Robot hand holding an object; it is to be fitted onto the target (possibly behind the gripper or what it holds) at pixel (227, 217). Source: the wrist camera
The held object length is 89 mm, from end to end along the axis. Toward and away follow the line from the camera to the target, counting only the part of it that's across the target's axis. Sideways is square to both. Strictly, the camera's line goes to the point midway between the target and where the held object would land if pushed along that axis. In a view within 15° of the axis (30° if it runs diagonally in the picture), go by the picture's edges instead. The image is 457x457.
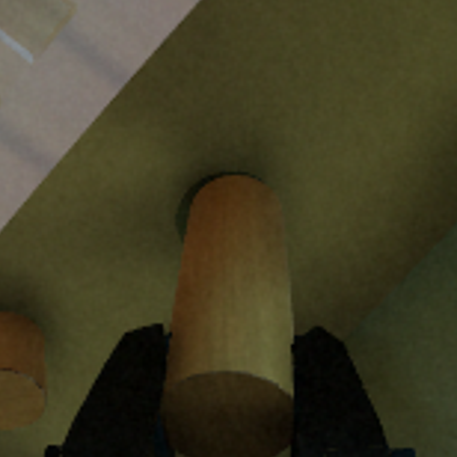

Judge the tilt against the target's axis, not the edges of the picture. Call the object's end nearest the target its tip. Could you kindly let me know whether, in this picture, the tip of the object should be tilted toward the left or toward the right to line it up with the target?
The tip should be tilted toward the left.

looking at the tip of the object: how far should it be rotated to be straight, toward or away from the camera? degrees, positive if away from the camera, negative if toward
-7°

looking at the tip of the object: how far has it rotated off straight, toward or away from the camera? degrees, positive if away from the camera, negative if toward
+7°

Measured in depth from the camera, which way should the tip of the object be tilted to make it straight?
Toward the camera

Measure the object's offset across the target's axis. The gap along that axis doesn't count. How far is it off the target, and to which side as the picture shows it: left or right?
2.9 mm to the right

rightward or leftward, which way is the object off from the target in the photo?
rightward

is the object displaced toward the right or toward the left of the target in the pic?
toward the right

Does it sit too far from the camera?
No.

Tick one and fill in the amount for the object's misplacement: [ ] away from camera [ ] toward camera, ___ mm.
Toward camera, 5.8 mm

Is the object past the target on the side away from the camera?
No
